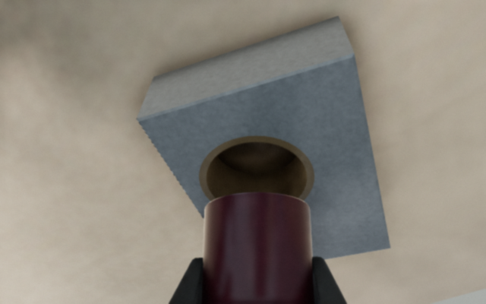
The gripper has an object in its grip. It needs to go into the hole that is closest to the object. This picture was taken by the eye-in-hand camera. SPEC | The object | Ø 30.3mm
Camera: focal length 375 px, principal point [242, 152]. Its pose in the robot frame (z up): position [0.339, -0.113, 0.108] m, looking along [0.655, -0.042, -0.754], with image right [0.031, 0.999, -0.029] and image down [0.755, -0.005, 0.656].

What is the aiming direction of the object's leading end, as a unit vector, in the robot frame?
[-0.38, -0.01, -0.93]

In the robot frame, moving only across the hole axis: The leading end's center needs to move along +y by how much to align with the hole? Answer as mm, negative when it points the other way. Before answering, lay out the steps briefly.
Move right ≈ -0.2 mm, along [0.01, 1.00, 0.00]
Move farther from the camera ≈ 0.6 mm, along [1.00, -0.01, 0.00]
y: -0.2 × 1.0 + 0.6 × -0.01 = -0.2 mm
=> -0.2

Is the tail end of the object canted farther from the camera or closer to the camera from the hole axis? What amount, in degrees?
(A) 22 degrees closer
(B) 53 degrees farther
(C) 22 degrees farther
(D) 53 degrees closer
C

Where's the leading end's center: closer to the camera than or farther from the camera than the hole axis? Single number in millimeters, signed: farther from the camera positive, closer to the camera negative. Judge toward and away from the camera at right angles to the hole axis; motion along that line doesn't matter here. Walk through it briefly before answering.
Leading end at [256, 210], hole at [256, 180]
Gap along the axis ≈ 12.6 mm
Pushed straight in, it lands at [257, 179]
Its miss has a component of 1.3 px closer to the camera
Scale that way ≈ 2.23 px/mm
Offset = 1.3 / 2.23 = 0.6 mm
=> -0.6

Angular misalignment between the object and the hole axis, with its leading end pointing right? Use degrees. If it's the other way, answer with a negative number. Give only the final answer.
-1

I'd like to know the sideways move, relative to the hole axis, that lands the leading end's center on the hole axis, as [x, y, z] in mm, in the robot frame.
[0.6, -0.2, 0.0]

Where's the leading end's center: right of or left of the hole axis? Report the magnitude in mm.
Right, 0.2 mm

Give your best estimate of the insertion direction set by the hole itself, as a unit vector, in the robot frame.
[0.00, 0.00, -1.00]

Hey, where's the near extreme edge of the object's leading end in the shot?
[257, 191]

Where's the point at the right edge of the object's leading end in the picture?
[309, 210]

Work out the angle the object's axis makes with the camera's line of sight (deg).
72 degrees
